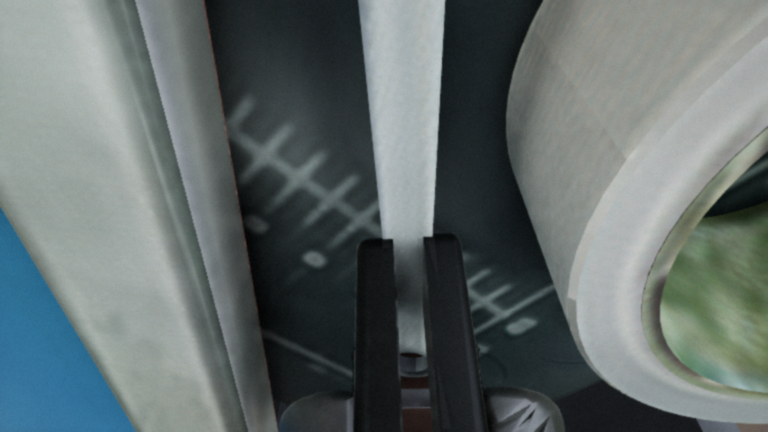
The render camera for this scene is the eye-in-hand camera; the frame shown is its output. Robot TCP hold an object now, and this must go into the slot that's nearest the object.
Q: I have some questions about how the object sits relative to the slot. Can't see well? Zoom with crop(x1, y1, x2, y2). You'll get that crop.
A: crop(320, 190, 550, 420)
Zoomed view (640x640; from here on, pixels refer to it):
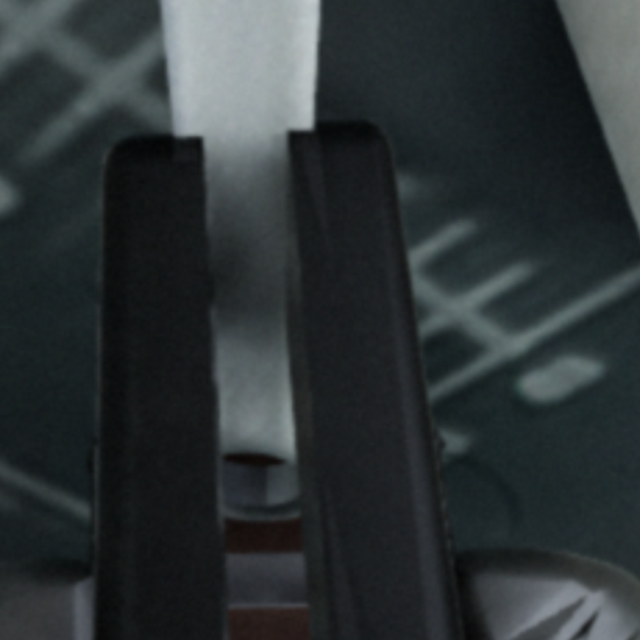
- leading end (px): [251, 501]
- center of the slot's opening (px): [249, 580]
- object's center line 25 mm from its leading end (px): [248, 361]
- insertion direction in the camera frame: [0.04, 0.76, 0.64]
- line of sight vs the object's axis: 26 deg
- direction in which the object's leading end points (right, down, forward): [0.05, 0.70, 0.71]
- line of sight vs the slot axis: 28 deg
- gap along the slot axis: 2.4 mm
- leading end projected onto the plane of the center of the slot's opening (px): [251, 514]
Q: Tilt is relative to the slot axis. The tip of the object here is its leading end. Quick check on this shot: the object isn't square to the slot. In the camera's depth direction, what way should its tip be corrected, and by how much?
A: Toward the camera, 6°
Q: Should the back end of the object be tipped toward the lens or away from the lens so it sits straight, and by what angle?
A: Away from the lens, 6°
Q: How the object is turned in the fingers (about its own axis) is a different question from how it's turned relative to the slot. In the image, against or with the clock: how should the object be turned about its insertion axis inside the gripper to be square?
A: against the clock
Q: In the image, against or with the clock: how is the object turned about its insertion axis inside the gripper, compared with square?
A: with the clock
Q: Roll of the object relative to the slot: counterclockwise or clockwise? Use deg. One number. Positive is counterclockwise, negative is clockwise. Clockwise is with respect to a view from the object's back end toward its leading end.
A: -6
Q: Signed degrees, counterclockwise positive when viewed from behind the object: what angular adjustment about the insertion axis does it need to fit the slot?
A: +6
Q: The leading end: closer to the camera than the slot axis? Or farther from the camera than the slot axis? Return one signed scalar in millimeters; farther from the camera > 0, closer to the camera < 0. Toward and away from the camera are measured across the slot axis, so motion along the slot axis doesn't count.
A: +6.8
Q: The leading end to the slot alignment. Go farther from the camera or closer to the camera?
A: closer
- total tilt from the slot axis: 6 deg
